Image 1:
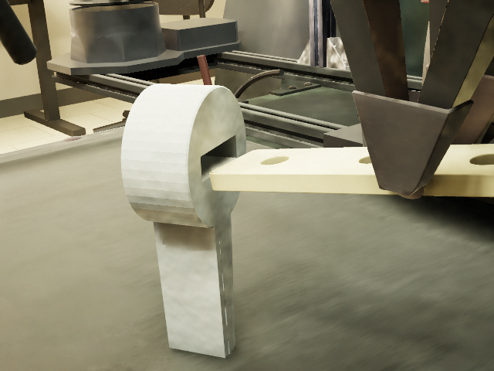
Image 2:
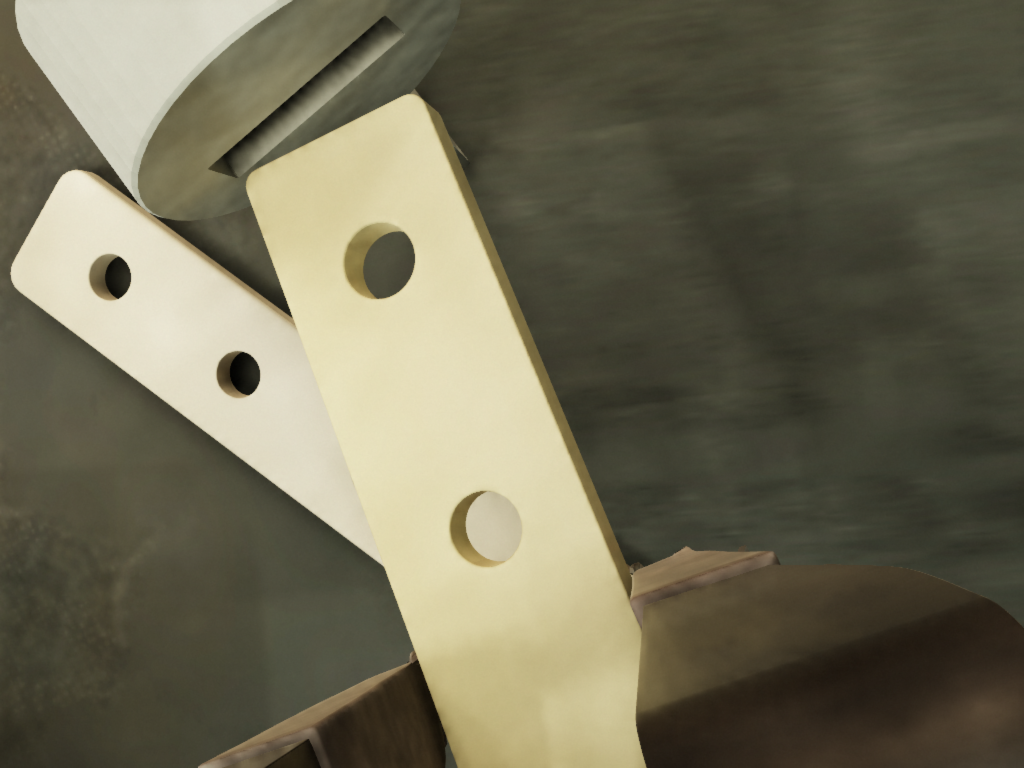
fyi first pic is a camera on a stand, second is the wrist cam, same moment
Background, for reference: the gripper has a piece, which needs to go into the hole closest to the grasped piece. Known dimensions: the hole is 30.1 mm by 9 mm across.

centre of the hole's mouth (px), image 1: (219, 157)
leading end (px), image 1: (231, 169)
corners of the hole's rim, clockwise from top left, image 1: (200, 156), (235, 134), (236, 157), (202, 182)
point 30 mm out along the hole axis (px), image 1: (299, 163)
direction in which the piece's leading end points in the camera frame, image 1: [-0.79, -0.01, 0.61]
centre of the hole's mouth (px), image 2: (307, 100)
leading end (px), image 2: (335, 138)
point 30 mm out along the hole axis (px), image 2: (443, 284)
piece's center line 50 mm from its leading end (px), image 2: (468, 486)
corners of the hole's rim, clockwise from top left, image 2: (207, 169), (384, 14), (405, 34), (238, 178)
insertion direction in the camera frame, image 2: [-0.59, -0.80, 0.06]
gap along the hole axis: 5 mm
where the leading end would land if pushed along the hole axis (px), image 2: (315, 110)
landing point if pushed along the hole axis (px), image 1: (219, 168)
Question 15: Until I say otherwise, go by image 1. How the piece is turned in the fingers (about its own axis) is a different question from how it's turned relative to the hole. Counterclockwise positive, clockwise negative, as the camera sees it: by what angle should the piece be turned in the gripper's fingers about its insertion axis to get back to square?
-3°
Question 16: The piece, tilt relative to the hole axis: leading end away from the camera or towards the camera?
away
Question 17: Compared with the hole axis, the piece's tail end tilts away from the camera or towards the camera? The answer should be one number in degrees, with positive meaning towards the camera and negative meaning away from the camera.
+15
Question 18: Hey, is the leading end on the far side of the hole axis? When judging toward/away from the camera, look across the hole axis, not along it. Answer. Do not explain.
yes
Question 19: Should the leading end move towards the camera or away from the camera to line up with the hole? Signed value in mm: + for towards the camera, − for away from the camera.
+1
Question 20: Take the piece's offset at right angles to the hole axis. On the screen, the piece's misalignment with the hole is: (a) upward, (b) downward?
(b) downward
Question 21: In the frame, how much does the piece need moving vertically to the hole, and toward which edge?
4 mm, toward the top edge
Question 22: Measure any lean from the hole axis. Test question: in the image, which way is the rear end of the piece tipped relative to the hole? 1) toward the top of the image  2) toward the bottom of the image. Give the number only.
1
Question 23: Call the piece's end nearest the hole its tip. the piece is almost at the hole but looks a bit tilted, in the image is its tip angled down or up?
its tip is angled down.
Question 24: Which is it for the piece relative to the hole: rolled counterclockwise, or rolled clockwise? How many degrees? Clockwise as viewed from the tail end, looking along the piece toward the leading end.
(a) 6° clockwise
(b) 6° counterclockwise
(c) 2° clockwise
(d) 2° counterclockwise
d
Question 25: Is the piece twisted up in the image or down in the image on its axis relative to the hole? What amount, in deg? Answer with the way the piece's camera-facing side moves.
down, 2°
